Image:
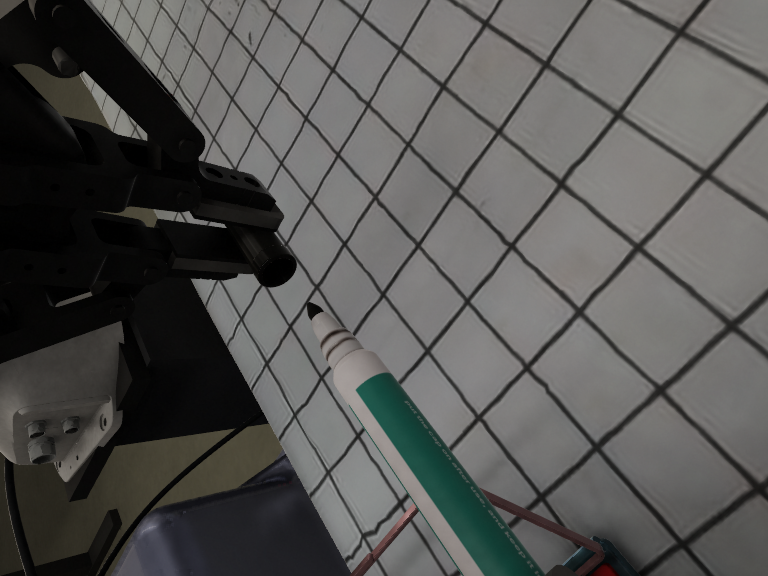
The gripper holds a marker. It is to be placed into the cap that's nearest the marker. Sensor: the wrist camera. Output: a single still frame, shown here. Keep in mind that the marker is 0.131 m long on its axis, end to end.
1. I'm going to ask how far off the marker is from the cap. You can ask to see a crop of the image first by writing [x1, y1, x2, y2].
[180, 200, 390, 410]
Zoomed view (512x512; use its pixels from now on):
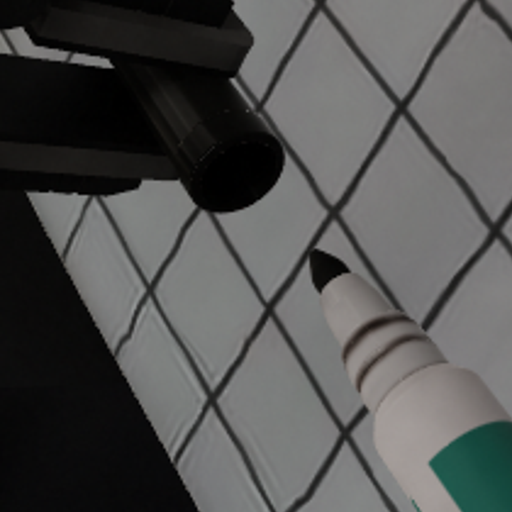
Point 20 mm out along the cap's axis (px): (298, 260)
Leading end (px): (313, 252)
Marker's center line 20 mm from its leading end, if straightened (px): (383, 351)
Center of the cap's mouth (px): (239, 175)

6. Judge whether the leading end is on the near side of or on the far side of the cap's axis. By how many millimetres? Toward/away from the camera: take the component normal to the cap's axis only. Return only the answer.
6.9 mm to the near side

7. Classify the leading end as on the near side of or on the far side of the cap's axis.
Near side
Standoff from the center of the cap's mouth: 25.5 mm
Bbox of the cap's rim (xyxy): [200, 142, 277, 207]
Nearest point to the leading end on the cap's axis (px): (316, 285)
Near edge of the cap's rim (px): (222, 152)
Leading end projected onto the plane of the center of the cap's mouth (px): (235, 141)
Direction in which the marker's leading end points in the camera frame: [-0.54, -0.64, 0.55]
